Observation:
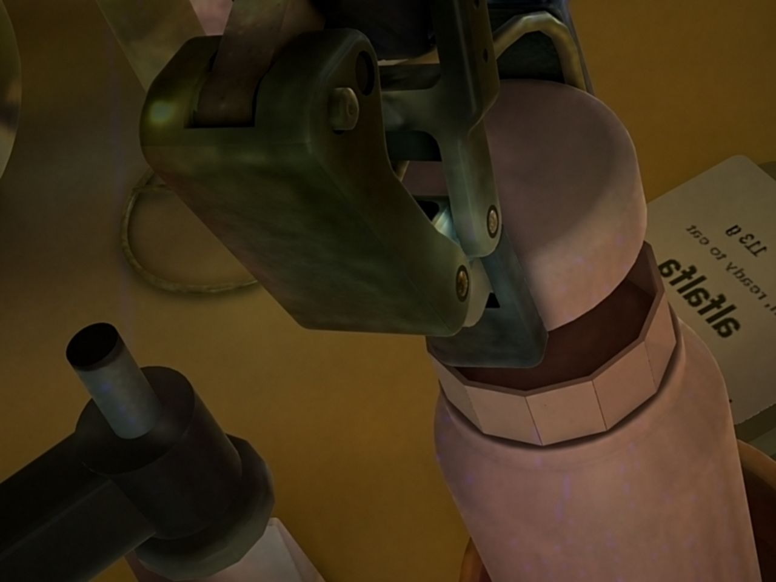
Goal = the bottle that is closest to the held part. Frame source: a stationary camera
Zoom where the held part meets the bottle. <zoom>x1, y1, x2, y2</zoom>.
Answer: <zoom>346, 50, 776, 480</zoom>
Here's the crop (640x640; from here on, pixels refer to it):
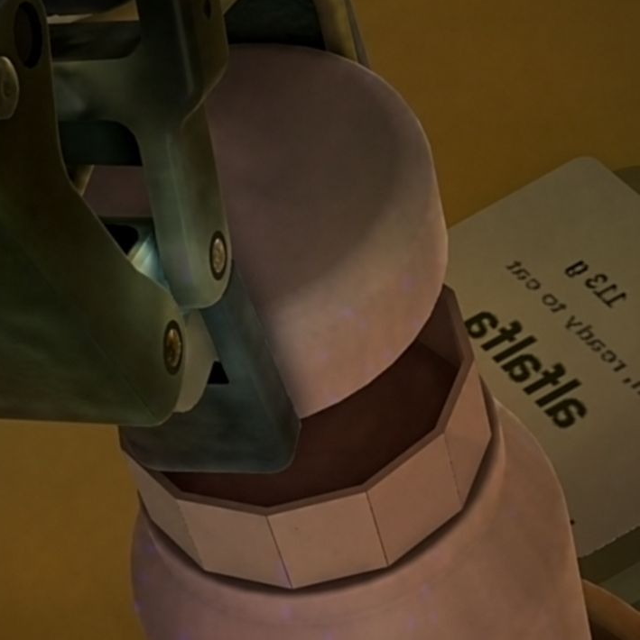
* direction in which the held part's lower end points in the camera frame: [0.28, 0.61, 0.74]
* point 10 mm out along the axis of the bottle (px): (272, 322)
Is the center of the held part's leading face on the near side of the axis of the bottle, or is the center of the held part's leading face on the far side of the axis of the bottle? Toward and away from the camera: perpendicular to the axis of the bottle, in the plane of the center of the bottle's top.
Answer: far side
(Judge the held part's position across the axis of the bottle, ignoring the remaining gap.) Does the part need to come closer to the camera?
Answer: Yes.
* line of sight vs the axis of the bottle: 44°
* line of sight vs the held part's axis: 43°
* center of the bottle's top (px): (287, 369)
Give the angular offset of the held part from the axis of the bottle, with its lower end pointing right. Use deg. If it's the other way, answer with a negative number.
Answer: 0
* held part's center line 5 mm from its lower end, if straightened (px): (233, 246)
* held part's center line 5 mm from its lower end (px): (234, 248)
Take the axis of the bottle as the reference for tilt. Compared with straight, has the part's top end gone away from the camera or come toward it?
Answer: Toward
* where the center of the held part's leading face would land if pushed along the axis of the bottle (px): (257, 320)
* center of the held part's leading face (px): (241, 271)
